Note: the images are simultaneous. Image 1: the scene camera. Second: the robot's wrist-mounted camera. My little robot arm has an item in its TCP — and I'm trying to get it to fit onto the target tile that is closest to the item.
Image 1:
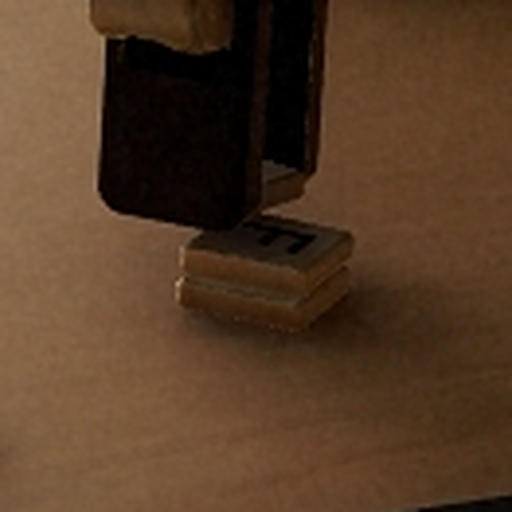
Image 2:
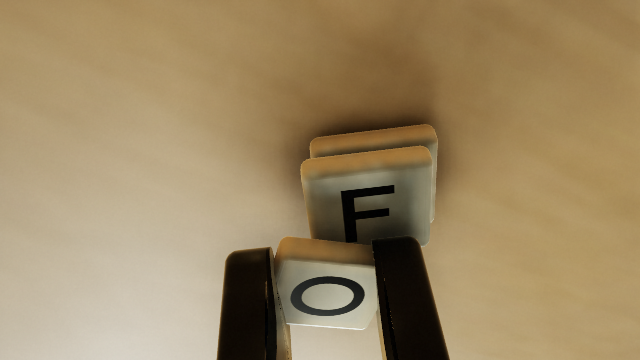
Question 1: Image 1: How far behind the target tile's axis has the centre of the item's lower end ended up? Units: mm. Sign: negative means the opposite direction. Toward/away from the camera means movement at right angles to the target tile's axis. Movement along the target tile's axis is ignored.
12
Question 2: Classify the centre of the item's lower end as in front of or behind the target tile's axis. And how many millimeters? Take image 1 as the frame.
behind, 12 mm
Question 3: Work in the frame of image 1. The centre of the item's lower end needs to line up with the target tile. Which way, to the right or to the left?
right
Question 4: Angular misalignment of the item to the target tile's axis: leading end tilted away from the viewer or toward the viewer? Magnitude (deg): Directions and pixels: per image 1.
toward, 1.3°
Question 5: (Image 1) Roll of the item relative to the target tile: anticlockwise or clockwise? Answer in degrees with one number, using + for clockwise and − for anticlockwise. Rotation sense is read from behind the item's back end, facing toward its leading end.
19.7
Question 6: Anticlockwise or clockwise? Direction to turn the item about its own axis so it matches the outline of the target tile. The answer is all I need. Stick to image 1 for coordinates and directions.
anticlockwise
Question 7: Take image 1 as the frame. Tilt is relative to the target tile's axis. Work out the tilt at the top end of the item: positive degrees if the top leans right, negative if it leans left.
-2.2°
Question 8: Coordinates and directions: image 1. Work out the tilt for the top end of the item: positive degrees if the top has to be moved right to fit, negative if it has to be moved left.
+2.2°
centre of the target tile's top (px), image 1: x=268, y=237
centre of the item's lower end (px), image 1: x=212, y=197
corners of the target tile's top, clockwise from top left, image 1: x=177, y=244, x=233, y=204, x=358, y=230, x=306, y=272
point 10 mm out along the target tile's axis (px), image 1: x=273, y=168
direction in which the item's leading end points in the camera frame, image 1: [-0.02, 0.96, 0.28]
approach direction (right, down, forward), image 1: [-0.05, 0.95, 0.31]
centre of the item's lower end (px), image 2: x=326, y=275
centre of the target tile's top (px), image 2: x=370, y=215
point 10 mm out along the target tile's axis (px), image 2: x=379, y=267
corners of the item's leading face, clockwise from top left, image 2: x=280, y=231, x=400, y=245, x=364, y=312, x=258, y=303
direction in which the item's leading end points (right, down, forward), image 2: [-0.06, -0.70, 0.72]
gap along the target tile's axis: 1 mm
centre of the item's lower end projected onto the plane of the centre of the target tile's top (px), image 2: x=325, y=271
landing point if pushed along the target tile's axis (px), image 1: x=212, y=204
